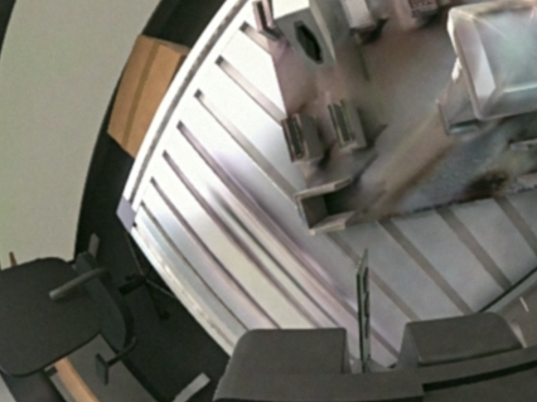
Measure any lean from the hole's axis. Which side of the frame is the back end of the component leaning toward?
Left
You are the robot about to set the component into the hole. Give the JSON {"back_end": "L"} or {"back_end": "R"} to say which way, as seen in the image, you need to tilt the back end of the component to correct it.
{"back_end": "R"}
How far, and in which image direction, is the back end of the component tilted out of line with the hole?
5° to the left
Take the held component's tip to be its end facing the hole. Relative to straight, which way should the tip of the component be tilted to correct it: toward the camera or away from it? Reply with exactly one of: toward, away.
away
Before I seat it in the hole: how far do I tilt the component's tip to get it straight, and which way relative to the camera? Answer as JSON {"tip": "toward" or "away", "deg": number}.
{"tip": "away", "deg": 23}
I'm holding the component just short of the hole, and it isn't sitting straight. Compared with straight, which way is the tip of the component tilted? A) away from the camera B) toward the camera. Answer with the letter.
B
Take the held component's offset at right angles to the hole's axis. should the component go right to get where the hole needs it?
no
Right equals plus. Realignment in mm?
-9 mm
